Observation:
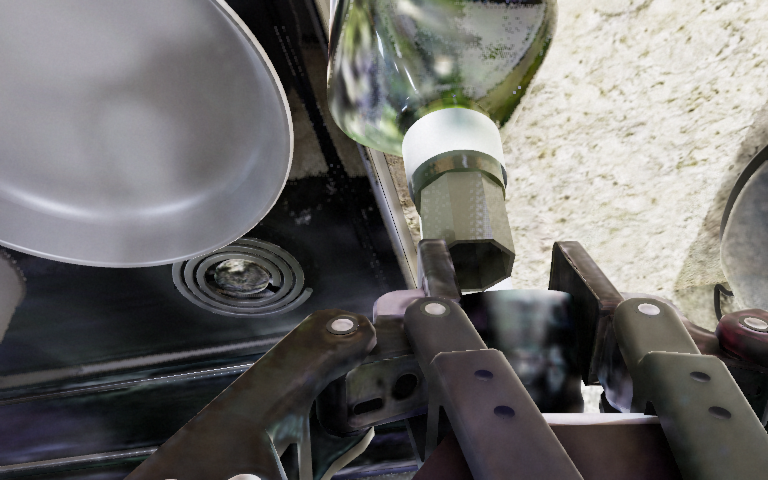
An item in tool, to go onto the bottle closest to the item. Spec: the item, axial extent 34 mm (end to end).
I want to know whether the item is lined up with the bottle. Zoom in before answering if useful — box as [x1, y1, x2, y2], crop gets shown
[350, 150, 650, 450]
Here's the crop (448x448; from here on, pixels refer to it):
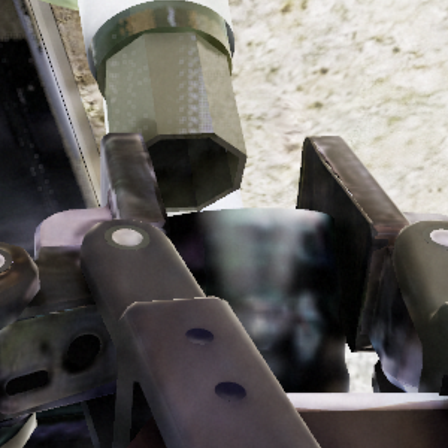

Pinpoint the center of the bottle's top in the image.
(179, 175)

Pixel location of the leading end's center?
(238, 225)

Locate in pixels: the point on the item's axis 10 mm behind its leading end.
(241, 286)

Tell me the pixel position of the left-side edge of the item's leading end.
(144, 229)

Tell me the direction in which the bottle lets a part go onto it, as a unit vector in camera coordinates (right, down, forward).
[-0.03, -0.77, 0.64]

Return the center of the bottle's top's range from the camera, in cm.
17.8 cm

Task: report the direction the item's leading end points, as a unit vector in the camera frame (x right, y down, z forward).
[-0.01, -0.96, 0.27]

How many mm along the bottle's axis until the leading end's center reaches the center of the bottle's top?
18 mm

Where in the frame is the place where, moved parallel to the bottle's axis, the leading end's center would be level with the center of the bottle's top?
(221, 139)

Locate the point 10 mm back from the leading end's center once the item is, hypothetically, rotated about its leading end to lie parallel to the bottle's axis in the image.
(248, 277)

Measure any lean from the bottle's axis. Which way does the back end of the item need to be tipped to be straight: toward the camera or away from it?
The back end needs to be tipped toward the camera.

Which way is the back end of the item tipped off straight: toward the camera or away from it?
The back end is tipped away from the camera.

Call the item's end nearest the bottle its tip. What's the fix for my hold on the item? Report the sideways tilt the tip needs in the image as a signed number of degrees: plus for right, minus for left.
-7°

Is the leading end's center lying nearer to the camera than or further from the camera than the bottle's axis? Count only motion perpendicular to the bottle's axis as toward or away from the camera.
nearer
